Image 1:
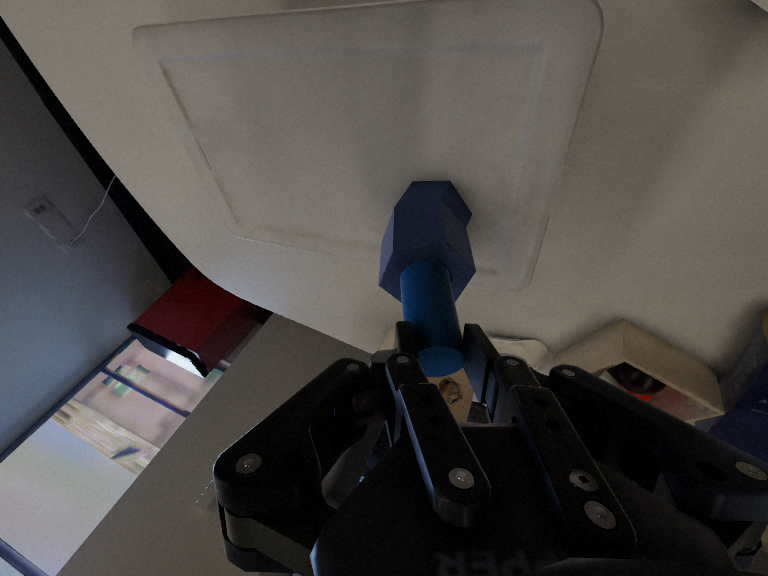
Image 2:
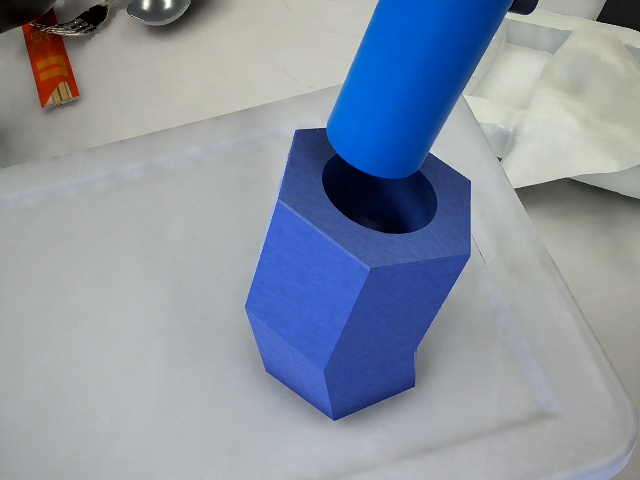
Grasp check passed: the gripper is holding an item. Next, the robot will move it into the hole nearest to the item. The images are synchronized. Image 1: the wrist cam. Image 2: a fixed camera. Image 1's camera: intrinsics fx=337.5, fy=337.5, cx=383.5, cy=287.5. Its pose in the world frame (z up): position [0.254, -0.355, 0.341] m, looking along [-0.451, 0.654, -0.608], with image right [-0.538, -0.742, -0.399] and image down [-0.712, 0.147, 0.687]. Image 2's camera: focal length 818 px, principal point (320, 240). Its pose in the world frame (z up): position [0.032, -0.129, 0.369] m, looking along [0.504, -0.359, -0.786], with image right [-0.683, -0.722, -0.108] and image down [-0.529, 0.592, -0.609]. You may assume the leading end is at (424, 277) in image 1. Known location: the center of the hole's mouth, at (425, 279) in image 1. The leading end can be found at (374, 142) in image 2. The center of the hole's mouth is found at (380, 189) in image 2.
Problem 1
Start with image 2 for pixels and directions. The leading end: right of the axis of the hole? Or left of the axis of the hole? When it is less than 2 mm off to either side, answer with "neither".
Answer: Left
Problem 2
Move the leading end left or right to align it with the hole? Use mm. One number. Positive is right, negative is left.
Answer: 6.5
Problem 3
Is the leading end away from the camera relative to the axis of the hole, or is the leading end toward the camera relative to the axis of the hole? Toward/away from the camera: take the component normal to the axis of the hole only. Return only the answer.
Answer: Away
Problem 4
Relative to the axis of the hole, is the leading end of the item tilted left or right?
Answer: Left
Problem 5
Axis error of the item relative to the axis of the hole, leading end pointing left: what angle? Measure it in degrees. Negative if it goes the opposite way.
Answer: 4
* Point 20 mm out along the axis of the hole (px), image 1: (427, 302)
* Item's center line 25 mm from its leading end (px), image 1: (428, 309)
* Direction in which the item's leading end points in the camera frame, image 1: [-0.02, -0.73, 0.68]
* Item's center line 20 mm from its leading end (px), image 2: (401, 87)
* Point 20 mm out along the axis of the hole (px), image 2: (403, 135)
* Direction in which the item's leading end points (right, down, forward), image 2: [-0.31, 0.64, 0.70]
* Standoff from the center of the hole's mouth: 8.6 mm
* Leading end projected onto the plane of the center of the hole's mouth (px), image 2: (366, 164)
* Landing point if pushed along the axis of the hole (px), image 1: (423, 267)
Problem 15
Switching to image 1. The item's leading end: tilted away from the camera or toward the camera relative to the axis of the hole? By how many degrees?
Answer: Toward, 2 degrees
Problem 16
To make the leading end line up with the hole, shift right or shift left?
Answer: Right
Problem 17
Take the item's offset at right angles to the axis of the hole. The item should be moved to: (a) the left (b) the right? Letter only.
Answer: b
